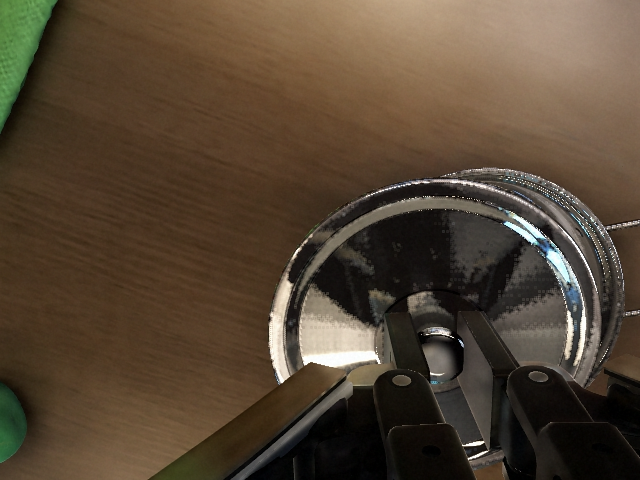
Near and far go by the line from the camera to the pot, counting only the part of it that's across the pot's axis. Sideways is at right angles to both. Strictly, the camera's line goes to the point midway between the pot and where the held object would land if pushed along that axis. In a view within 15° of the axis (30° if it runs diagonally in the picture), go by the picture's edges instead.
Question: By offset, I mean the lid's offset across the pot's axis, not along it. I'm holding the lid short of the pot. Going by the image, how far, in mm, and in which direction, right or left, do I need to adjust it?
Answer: 18.7 mm, right
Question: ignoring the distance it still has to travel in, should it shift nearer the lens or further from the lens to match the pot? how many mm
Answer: further from the lens, 12.7 mm
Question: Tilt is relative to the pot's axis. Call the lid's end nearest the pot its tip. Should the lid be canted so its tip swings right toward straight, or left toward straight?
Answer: Left
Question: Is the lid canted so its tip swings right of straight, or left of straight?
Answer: Right
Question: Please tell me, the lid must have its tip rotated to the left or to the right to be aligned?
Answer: To the left.
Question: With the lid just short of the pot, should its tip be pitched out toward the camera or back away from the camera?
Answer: Back away from the camera
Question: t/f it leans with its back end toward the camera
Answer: false
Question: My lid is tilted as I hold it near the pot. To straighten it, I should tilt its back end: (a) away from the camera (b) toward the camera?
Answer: b
